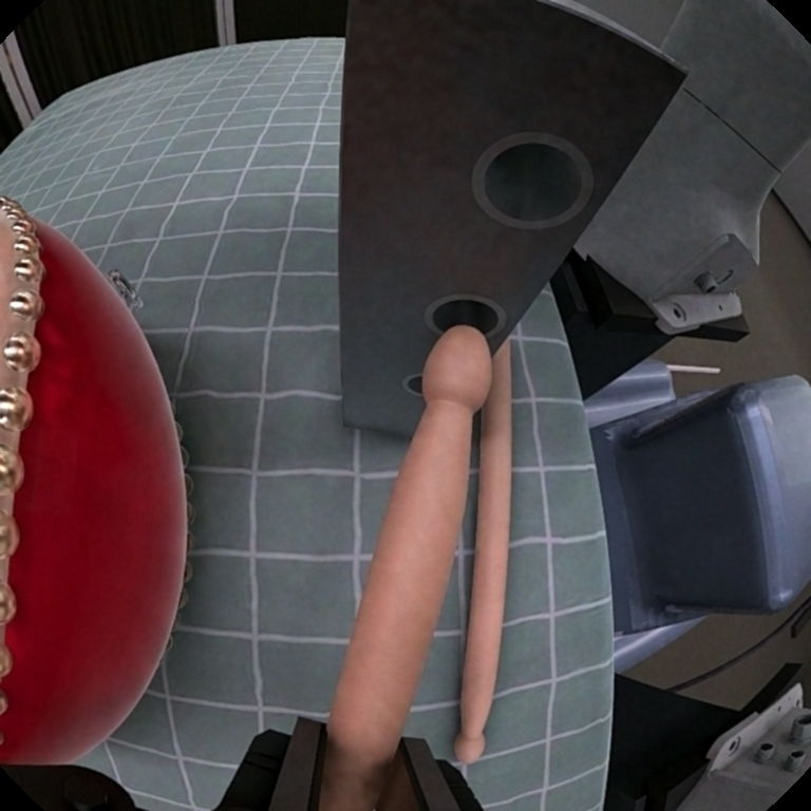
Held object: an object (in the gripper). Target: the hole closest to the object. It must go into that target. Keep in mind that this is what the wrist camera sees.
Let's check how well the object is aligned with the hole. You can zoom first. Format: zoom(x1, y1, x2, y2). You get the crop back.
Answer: zoom(300, 200, 700, 600)
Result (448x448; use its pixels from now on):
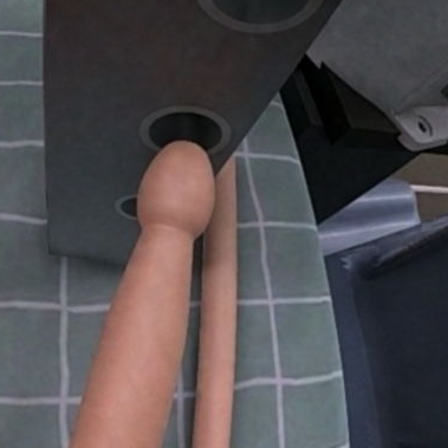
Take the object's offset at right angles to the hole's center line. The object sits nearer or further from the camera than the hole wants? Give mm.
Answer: Nearer, 4.3 mm.
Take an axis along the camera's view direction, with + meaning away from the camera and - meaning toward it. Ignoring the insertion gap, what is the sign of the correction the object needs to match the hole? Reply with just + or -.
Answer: +
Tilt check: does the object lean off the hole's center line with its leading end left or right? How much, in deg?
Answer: right, 9°
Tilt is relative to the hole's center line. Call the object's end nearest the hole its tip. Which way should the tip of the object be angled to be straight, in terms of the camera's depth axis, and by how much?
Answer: Away from the camera, 3°
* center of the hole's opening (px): (185, 134)
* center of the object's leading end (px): (187, 146)
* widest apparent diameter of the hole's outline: 74 px
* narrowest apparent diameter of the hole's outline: 42 px
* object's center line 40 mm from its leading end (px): (139, 351)
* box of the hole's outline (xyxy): [148, 111, 222, 154]
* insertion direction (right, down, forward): [0.10, -0.93, 0.36]
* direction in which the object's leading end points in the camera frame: [0.25, -0.93, 0.28]
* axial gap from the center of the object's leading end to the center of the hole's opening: 5.8 mm
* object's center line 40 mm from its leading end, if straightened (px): (177, 356)
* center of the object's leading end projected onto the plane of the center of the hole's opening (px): (187, 122)
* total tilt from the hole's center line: 10°
